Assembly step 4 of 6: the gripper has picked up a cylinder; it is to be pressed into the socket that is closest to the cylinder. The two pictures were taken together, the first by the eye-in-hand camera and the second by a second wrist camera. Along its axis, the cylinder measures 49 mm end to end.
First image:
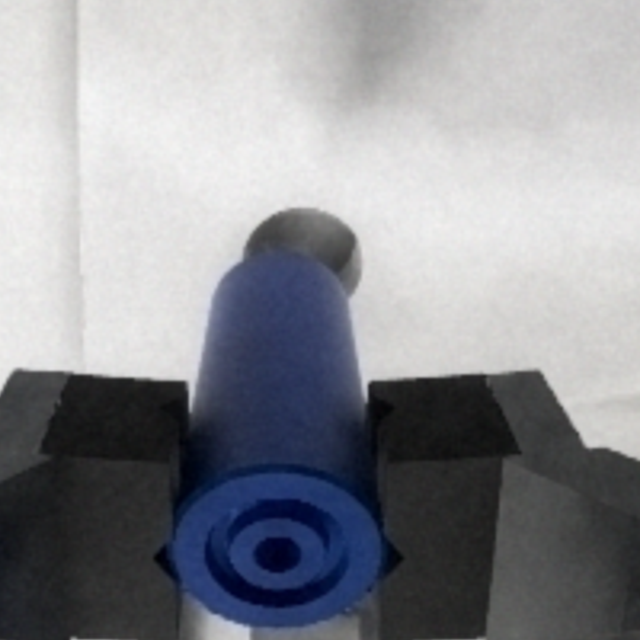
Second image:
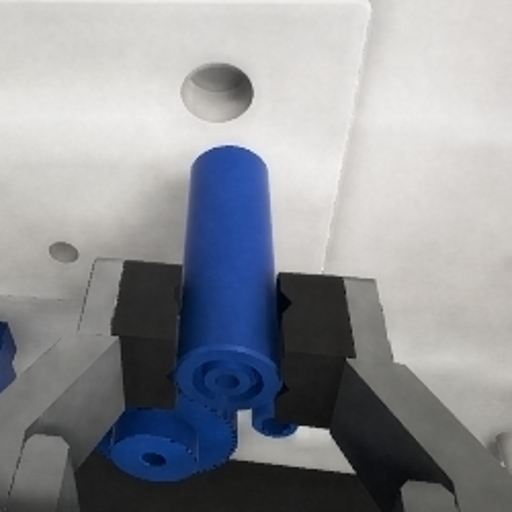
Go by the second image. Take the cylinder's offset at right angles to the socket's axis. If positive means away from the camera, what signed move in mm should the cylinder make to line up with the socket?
-3 mm
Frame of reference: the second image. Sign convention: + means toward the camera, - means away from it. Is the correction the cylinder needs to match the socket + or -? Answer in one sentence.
The correction is +.
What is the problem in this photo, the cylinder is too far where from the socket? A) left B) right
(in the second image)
B
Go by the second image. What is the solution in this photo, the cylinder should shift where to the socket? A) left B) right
A
